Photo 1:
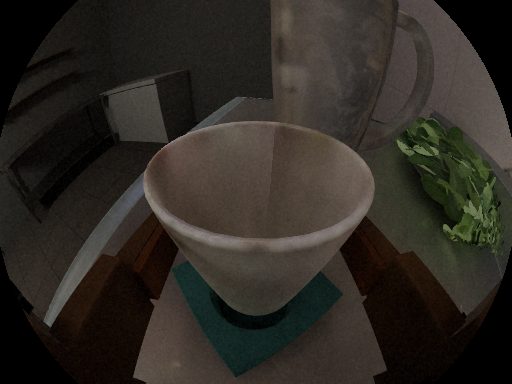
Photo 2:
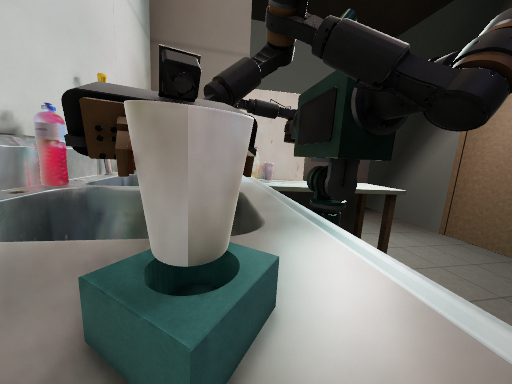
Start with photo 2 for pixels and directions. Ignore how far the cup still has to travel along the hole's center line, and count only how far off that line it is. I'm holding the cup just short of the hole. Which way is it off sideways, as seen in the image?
Left.

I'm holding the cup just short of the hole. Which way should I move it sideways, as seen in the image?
Right.

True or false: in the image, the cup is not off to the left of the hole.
False

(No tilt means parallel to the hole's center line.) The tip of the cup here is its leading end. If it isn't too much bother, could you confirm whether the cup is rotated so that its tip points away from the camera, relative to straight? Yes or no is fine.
Yes

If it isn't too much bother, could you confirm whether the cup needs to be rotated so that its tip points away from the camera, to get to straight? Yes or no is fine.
No
